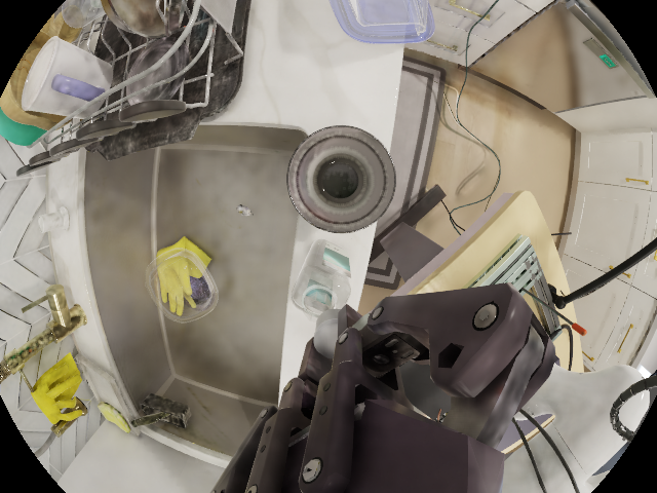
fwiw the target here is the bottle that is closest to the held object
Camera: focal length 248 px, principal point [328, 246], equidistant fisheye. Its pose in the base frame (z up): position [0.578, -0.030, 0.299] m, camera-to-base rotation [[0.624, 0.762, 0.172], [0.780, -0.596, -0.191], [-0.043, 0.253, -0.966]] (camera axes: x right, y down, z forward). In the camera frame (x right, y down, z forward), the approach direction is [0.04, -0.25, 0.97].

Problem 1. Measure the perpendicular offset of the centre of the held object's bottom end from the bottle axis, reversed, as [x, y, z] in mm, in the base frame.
[-10.6, -5.8, 0.0]

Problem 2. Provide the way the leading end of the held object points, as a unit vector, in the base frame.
[0.05, -0.06, -1.00]

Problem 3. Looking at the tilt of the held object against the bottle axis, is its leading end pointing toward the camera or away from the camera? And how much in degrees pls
4° away

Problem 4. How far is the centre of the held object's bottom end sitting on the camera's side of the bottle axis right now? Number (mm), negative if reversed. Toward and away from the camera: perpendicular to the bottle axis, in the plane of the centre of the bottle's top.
-3.7

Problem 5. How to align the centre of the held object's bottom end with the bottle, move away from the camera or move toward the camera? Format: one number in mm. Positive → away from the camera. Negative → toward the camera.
-3.7

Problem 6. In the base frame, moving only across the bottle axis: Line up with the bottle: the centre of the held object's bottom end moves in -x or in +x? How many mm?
10.6 mm -x

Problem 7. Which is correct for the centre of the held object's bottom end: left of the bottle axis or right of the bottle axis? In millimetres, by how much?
11.5 mm right

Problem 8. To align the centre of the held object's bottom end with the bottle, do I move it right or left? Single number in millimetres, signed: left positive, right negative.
+11.5
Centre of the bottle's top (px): [317, 311]
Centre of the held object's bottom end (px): [335, 325]
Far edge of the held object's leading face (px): [333, 341]
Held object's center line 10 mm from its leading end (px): [335, 334]
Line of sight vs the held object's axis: 29°
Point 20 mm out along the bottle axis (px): [314, 329]
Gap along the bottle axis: 8.8 mm
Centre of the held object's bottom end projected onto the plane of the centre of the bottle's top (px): [335, 318]
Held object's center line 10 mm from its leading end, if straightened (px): [335, 335]
